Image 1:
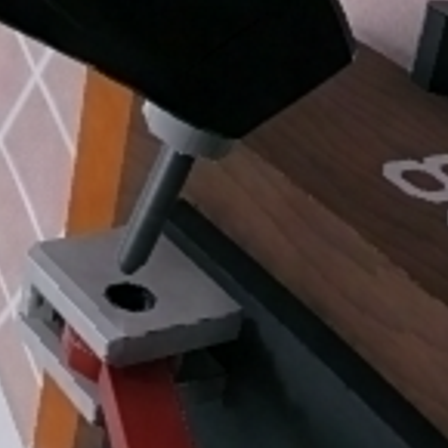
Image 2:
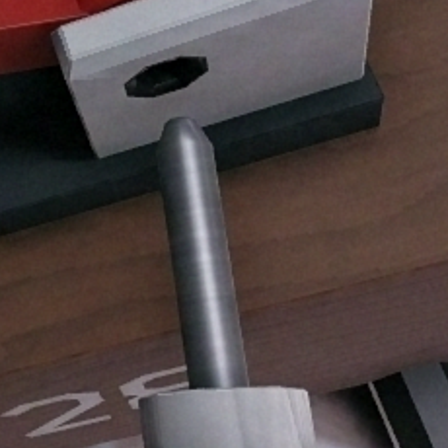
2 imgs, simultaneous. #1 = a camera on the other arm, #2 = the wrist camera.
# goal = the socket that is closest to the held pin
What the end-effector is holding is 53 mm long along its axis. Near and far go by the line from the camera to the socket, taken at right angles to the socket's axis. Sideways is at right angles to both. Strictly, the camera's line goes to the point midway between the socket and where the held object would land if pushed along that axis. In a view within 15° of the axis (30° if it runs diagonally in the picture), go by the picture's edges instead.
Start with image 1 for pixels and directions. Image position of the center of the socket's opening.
[130, 297]
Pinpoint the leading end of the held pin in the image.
[124, 269]
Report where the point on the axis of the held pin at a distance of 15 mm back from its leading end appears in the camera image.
[160, 192]
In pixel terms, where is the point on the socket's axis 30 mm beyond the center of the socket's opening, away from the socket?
[162, 122]
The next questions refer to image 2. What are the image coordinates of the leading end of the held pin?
[179, 119]
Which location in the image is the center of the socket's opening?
[165, 77]
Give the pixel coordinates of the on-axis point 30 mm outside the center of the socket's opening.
[277, 364]
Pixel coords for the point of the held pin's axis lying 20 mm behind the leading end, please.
[209, 325]
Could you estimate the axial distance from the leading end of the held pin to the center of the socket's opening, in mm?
6
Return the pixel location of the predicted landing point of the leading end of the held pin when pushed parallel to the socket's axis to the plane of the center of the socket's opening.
[160, 68]
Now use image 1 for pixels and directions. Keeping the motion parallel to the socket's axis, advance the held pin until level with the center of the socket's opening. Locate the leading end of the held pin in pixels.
[119, 301]
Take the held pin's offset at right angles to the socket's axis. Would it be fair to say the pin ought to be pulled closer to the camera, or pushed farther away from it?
pushed
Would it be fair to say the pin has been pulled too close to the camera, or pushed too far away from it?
pulled
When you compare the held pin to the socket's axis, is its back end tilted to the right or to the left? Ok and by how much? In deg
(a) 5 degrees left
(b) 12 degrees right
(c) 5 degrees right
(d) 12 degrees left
b
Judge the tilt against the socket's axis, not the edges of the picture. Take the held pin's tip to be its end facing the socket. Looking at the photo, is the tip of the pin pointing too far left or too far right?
It's pointing too far left.
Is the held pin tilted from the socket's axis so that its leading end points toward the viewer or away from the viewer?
away
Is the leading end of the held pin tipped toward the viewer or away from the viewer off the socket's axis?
away
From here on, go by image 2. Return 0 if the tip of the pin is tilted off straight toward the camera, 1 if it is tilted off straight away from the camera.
0
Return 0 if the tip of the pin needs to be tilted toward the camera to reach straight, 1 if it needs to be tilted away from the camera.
1
